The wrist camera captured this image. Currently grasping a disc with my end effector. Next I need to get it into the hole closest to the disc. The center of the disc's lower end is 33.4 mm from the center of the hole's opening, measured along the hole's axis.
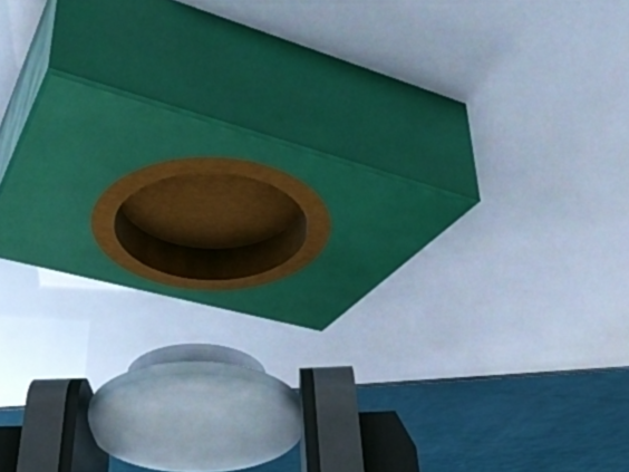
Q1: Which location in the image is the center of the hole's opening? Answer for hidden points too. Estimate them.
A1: (211, 231)

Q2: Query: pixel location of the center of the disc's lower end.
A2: (196, 377)

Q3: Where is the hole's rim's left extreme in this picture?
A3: (114, 229)

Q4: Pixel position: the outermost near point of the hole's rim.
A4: (212, 172)

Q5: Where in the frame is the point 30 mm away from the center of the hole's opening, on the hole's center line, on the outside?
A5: (207, 395)

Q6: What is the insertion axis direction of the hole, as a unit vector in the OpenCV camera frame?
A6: [0.01, -0.88, 0.47]

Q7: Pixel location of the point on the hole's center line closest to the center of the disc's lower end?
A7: (207, 416)

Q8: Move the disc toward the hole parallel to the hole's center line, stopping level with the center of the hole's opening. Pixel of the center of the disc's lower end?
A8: (201, 180)

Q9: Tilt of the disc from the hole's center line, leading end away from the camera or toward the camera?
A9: Away

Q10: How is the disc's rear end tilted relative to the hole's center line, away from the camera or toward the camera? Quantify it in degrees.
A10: Toward, 3 degrees

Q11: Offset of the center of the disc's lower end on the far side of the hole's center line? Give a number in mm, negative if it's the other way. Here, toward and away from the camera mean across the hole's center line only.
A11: -14

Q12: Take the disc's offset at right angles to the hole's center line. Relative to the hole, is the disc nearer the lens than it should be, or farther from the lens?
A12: Nearer
